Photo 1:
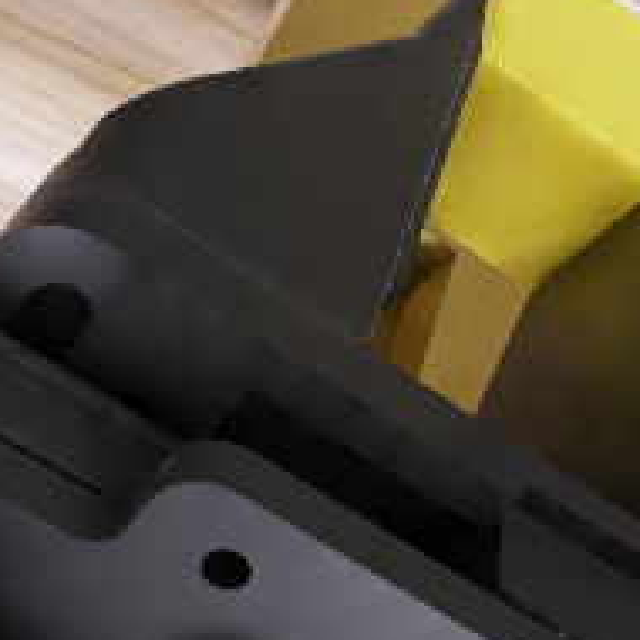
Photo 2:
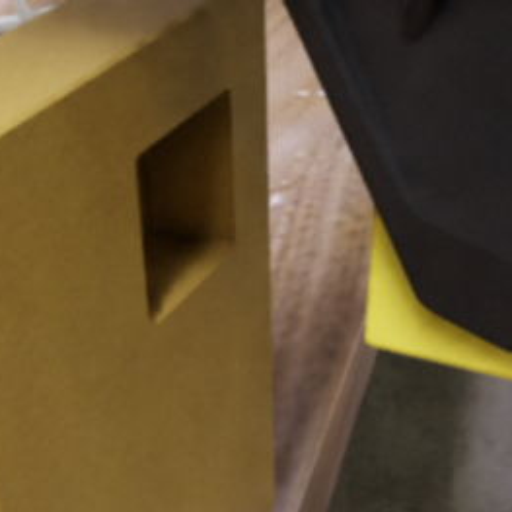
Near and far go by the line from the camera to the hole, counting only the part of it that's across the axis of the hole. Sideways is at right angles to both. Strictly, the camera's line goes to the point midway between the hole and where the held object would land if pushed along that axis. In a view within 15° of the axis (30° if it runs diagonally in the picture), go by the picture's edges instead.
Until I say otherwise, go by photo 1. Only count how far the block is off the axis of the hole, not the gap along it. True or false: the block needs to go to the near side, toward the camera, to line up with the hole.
False
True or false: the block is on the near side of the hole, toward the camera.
True
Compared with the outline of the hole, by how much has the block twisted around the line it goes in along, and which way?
Clockwise, 3°.
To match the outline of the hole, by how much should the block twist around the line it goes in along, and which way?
Anticlockwise, 3°.
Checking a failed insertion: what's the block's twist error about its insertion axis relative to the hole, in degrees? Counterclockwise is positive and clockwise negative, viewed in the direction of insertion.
-3°
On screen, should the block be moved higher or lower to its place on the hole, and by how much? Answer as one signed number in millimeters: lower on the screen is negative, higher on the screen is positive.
+2 mm
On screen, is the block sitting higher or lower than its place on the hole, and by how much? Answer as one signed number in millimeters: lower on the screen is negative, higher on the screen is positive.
-2 mm
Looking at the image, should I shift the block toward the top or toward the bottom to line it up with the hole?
Shift it toward the top of the image.
